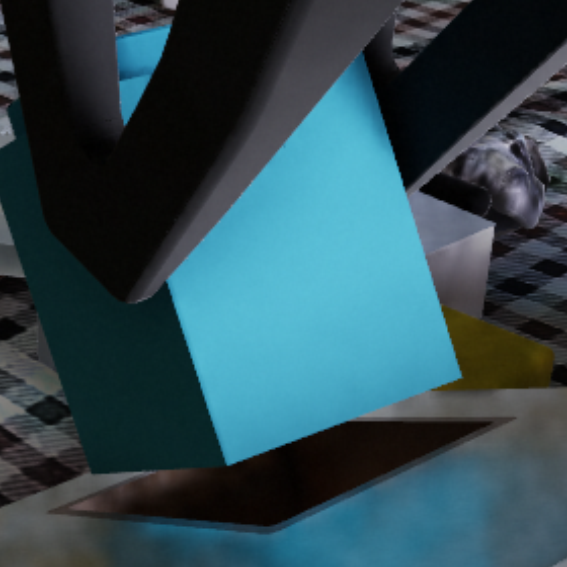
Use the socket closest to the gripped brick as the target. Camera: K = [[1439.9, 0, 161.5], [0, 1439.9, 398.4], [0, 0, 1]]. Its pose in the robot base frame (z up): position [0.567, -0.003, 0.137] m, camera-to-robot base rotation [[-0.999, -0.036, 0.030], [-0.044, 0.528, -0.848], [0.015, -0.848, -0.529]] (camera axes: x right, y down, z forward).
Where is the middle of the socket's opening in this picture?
[277, 466]

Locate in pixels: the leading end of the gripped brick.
[270, 429]

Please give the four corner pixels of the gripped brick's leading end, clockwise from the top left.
[86, 479], [302, 398], [468, 375], [227, 469]

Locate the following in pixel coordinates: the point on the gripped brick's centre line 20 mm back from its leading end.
[218, 258]

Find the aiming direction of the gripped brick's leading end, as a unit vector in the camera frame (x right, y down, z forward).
[0.29, 0.95, 0.07]

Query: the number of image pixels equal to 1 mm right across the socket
8.9

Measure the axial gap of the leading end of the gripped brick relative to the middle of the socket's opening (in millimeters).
4.2

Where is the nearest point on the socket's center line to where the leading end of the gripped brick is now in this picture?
[269, 430]

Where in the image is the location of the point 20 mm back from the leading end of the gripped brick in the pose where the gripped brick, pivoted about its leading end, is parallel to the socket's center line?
[231, 255]

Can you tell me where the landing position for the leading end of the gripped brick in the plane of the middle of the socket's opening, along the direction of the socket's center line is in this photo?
[278, 465]

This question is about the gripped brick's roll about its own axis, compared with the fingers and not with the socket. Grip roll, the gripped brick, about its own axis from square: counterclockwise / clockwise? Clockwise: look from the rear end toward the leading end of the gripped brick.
clockwise

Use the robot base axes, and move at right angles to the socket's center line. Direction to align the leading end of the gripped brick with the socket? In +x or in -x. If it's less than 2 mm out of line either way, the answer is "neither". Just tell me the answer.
neither

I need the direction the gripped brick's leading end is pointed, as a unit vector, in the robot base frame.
[-0.32, 0.43, -0.84]

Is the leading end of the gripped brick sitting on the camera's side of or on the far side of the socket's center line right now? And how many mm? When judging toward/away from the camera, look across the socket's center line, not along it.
0.2 mm to the far side

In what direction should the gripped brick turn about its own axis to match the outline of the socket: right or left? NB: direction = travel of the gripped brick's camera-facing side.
right

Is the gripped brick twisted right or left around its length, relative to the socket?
left

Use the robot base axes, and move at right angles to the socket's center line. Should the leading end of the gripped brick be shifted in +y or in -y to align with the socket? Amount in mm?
0.2 mm +y

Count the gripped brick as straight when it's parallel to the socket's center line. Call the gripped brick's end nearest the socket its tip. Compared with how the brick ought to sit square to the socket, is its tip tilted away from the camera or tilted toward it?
Toward it

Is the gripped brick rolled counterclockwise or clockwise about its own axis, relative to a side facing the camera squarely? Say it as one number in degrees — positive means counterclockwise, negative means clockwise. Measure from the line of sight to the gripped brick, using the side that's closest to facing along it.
32.4
